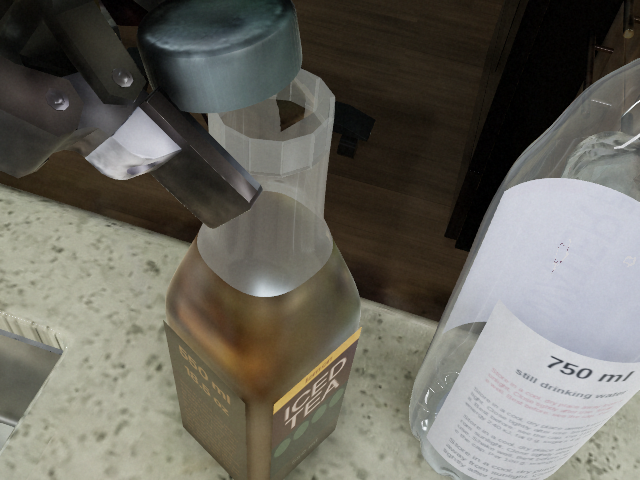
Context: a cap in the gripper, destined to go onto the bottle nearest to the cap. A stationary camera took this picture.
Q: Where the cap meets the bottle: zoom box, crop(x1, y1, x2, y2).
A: crop(0, 0, 370, 370)
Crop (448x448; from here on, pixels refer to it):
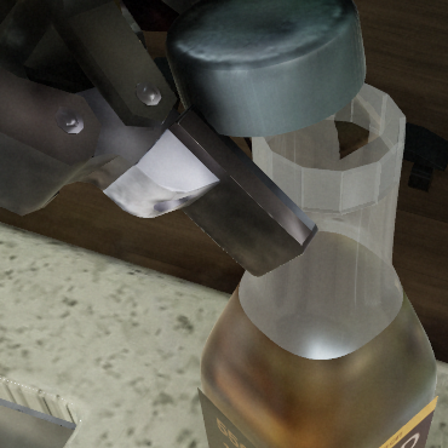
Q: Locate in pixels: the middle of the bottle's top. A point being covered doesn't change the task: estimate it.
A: x=329, y=122
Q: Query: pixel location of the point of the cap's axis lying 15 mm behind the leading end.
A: x=258, y=20
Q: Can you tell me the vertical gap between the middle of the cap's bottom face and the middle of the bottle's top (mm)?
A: 7.3 mm
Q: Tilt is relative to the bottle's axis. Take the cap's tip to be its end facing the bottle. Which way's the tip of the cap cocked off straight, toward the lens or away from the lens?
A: Toward
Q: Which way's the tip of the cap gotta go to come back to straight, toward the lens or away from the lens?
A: Away
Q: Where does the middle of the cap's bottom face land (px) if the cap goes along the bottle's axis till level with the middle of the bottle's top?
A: x=275, y=110
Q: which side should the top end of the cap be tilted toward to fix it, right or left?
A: right
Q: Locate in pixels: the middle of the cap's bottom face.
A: x=274, y=83
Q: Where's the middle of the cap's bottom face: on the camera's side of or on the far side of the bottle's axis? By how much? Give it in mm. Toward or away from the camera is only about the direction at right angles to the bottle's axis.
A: Far side, 3.8 mm
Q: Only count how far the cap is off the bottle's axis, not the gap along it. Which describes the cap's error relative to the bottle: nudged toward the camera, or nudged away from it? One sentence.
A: It's nudged away from the camera.
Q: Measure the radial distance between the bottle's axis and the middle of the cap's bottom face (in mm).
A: 12.9 mm
